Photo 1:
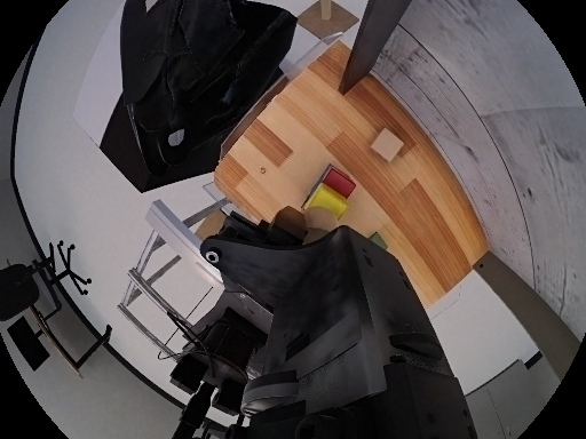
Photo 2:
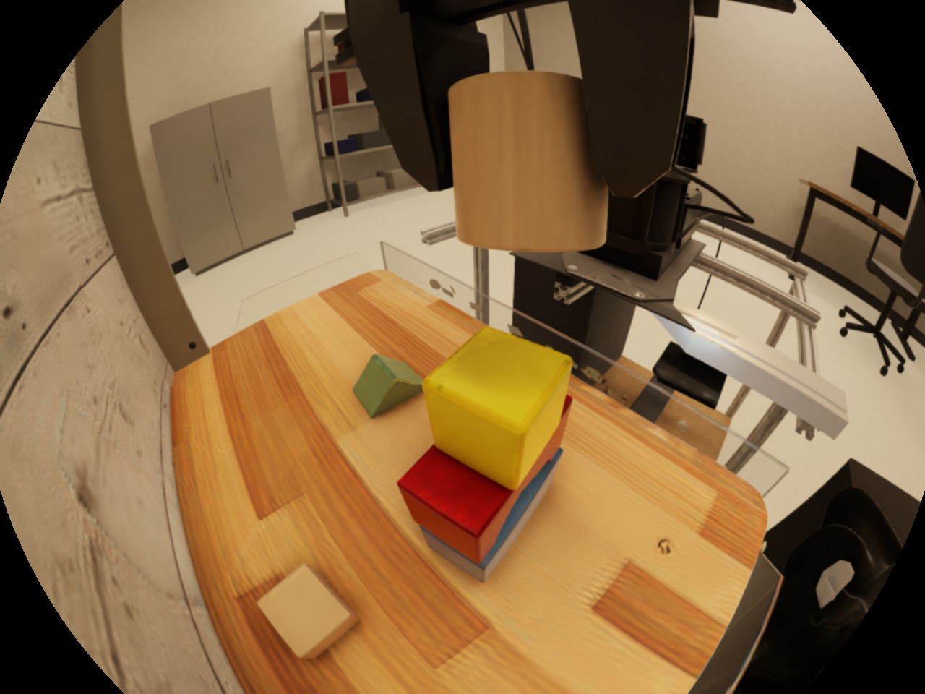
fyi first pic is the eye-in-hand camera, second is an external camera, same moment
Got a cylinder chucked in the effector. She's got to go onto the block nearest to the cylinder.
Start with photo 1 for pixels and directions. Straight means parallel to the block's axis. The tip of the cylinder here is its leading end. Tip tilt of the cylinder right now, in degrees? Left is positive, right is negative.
+2°
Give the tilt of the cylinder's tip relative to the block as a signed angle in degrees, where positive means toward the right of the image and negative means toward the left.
-2°
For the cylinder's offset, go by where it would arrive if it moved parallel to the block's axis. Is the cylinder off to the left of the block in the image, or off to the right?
It's off to the left.
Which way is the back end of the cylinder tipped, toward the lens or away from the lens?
Away from the lens
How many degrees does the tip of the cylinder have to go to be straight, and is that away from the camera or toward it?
9°, away from the camera
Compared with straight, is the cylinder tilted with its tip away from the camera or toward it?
It's tilted with its tip toward the camera.
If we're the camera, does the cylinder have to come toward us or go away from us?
toward us
